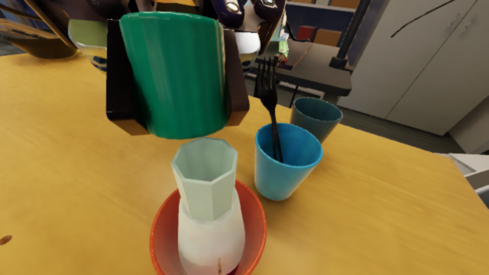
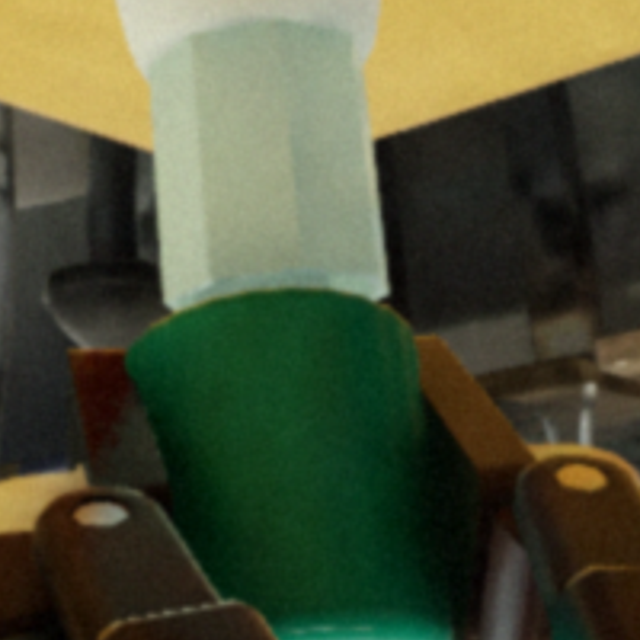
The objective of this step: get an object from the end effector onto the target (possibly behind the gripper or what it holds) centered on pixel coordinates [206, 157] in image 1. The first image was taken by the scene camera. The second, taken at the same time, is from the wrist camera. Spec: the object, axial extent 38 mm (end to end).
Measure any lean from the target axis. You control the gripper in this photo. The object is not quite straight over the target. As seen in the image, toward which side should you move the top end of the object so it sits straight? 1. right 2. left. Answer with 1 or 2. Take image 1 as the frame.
1

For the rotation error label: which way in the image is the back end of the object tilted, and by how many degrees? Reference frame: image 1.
Left, 2°

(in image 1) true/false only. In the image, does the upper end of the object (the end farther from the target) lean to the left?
true

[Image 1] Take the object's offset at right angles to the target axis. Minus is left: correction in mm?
4.9 mm

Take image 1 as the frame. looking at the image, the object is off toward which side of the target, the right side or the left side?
the left side

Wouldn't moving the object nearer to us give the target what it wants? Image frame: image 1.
Yes

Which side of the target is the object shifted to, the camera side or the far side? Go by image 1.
The far side, 12.5 mm.

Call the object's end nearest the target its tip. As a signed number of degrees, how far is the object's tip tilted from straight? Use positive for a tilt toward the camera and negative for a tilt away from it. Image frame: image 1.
+15°

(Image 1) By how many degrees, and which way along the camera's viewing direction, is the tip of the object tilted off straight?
15° toward the camera
